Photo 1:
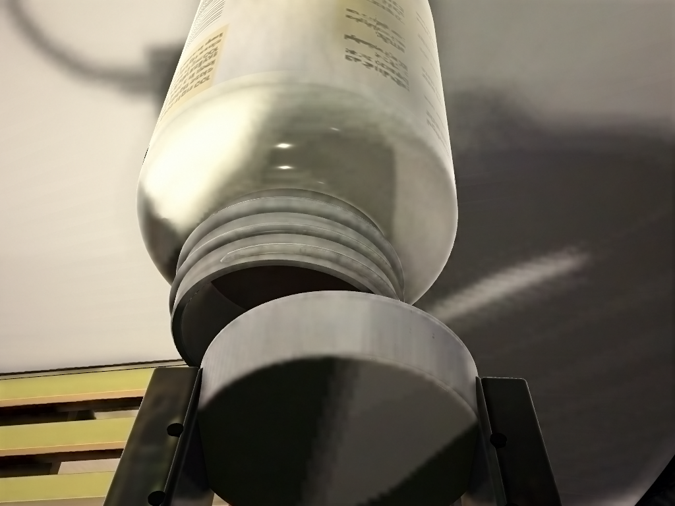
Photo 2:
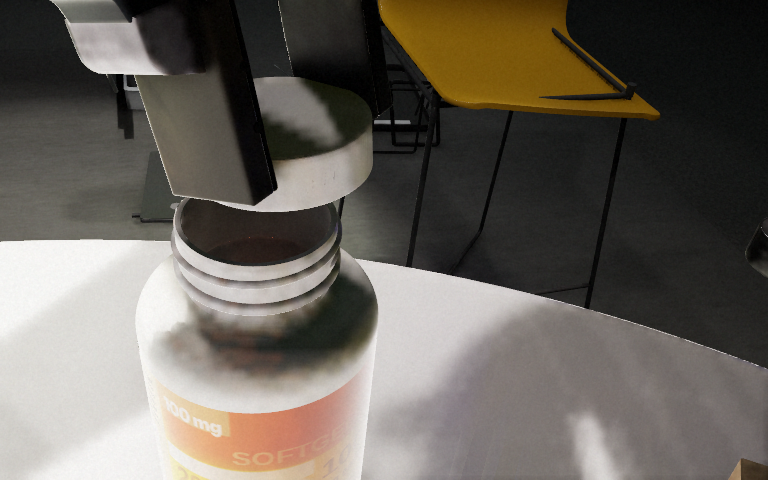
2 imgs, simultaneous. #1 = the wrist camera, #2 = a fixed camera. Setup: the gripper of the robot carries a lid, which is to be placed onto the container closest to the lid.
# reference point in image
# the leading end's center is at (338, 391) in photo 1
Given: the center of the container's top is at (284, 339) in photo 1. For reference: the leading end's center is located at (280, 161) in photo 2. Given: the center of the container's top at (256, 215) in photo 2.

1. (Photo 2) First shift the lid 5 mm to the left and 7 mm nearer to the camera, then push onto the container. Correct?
No. Tilt the lid's tail end 3° to the right and 3° nearer to the camera, pivoting on its leading end. Then make that move, and guide it straight on.

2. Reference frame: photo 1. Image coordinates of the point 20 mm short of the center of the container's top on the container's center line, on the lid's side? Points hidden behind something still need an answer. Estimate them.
(272, 453)

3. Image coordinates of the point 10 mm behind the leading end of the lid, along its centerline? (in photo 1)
(336, 449)

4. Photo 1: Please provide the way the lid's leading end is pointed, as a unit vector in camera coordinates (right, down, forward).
[0.03, -0.64, 0.77]

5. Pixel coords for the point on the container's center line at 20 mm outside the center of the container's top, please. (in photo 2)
(253, 133)

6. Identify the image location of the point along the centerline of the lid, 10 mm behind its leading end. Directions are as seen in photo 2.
(277, 119)

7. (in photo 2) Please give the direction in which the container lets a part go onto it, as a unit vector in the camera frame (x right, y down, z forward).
[-0.08, 0.79, 0.61]

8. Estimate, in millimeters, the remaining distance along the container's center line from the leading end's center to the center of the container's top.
9 mm

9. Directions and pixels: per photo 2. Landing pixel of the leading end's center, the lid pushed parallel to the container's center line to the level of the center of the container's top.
(280, 197)

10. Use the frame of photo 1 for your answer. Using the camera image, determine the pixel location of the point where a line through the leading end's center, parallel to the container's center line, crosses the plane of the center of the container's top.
(340, 341)
